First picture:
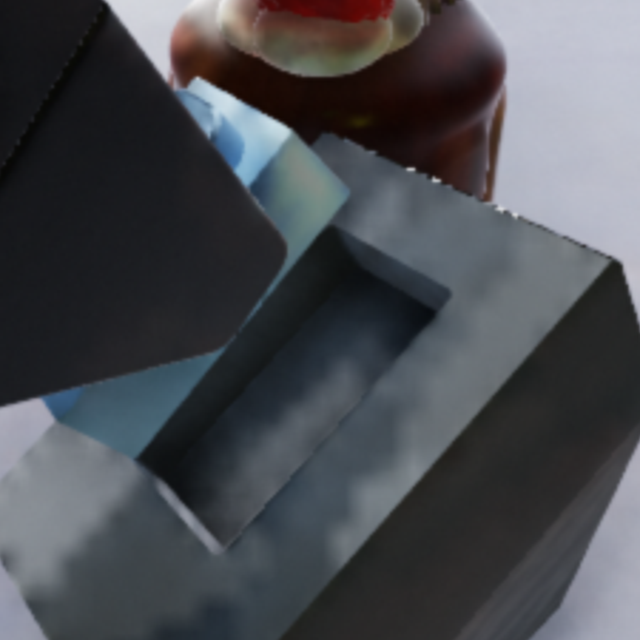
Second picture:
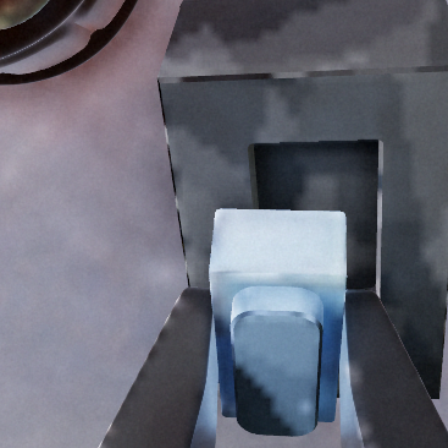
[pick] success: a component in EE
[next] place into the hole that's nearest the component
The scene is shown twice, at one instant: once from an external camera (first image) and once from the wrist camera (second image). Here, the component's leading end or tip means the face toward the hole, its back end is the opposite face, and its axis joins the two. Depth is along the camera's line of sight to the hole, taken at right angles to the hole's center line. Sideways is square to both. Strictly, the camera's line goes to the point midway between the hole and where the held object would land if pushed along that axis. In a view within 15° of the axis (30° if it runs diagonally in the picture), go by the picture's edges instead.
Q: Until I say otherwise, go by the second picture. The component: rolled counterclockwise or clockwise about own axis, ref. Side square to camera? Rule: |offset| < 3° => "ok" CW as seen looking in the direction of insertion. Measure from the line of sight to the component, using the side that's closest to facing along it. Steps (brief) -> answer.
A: Across its leading end, its midline runs from (221, 290) to (339, 294)
Square to the camera, that would run from (221, 289) to (339, 295)
So it's rolled about 1° counterclockwise
Final answer: ok
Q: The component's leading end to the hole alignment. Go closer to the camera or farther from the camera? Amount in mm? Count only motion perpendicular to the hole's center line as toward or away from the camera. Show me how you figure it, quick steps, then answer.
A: The second picture: leading end at (280, 292), hole at (317, 239)
The first picture: leading end at (197, 287), hole at (278, 375)
Let g be the gap along the axis, d the offset away from the second picture's camera, and s the offset to the right in the second picture
s ≈ -5.1 mm
In the second picture it looks 7.1 mm out along the axis: 0.62 g + 0.78 d + 0.03 s = 7.1
In the first picture it looks -0.1 mm across the axis (right is positive): -1.0 d + 0.07 s = -0.1
Solving: g = 12.0 mm, d = -0.3 mm
Final answer: 0.3 mm farther
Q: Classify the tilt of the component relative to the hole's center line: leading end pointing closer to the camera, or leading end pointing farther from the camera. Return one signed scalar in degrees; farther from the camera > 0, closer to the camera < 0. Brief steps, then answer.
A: Leading end at (280, 292)
10 mm back along its center line: (277, 353)
If it were straight, that would be at (277, 345)
The difference has a component of 8.3 px farther from the camera
At about 5.62 px/mm, that's 8.3 / 5.62 = 1.5 mm
Its back end leans asin(1.5 / 10) = 9° that way, so its leading end points closer to the camera
Final answer: -9
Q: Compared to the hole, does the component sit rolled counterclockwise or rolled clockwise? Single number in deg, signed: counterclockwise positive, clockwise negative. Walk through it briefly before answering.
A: Across its leading end, its midline runs from (221, 290) to (339, 294)
Matched to the hole, that would run from (221, 292) to (339, 292)
So it's rolled about 3° clockwise
Final answer: -3
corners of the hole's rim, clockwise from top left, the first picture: (330, 222), (455, 292), (217, 558), (121, 449)
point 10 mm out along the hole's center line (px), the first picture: (233, 325)
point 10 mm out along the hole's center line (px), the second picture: (318, 285)
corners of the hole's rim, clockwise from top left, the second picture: (247, 143), (383, 139), (379, 323), (262, 324)
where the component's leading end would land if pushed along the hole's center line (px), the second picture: (282, 237)
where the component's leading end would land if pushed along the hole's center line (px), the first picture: (252, 348)
